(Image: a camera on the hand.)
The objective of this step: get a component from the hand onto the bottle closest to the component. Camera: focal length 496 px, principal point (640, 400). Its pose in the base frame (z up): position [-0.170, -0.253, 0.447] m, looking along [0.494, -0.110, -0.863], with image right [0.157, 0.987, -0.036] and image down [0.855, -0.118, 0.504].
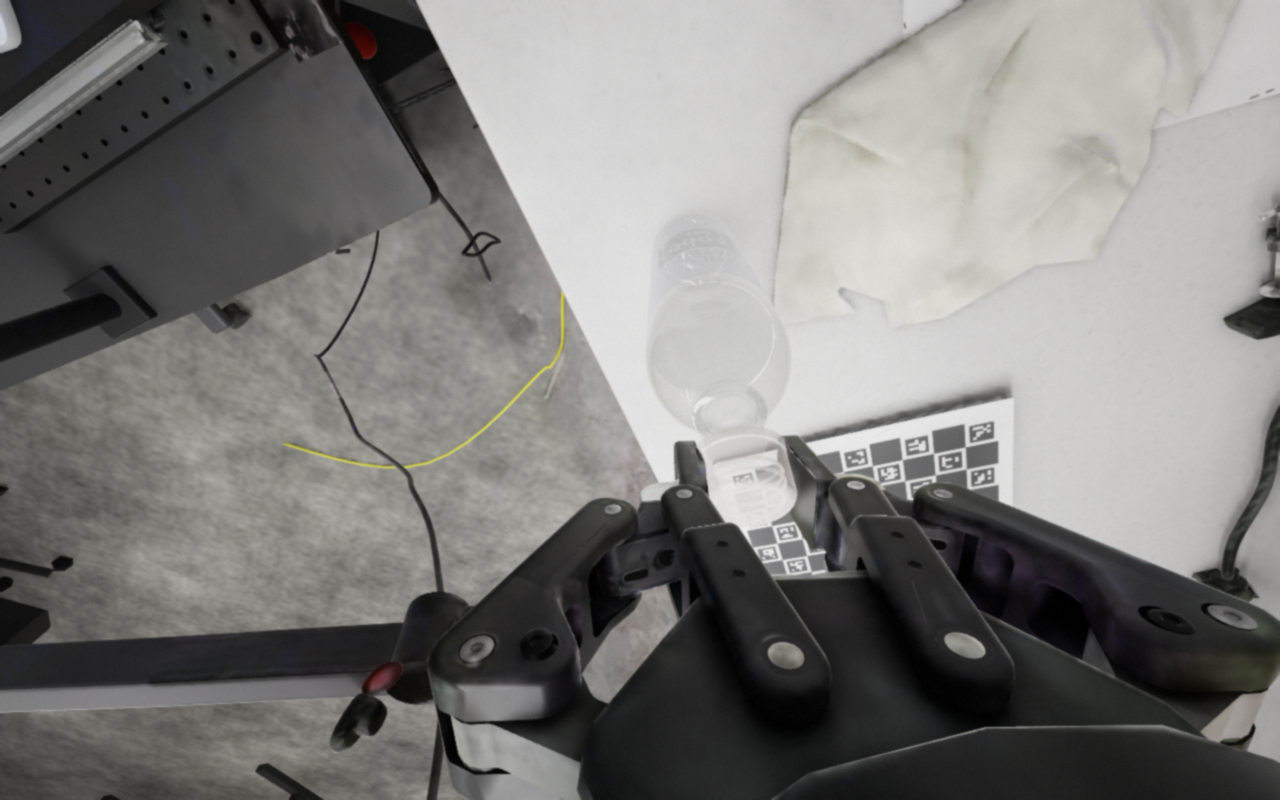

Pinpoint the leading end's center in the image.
(738, 454)
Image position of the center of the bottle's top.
(730, 418)
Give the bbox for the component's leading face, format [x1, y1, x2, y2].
[691, 425, 785, 479]
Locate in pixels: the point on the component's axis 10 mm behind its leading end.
(743, 480)
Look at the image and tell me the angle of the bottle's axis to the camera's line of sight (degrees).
33
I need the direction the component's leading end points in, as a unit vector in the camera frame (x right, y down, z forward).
[-0.03, -0.75, 0.66]
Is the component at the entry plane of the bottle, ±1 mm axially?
no
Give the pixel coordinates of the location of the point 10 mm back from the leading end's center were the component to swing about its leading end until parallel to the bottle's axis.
(742, 473)
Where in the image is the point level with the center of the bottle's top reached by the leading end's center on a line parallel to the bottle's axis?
(725, 396)
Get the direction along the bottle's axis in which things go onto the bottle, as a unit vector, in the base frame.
[0.00, 0.00, -1.00]
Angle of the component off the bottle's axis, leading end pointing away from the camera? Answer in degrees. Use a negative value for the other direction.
-19
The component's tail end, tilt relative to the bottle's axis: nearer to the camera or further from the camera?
further
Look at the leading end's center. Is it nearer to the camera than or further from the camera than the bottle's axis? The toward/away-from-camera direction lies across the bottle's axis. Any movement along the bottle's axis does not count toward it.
nearer
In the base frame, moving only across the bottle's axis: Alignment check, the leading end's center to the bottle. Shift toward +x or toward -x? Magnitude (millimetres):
10.7 mm +x
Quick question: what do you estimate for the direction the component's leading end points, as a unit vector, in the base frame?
[-0.32, -0.01, -0.95]
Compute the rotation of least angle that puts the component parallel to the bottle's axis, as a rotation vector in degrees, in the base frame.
[1, -19, 0]
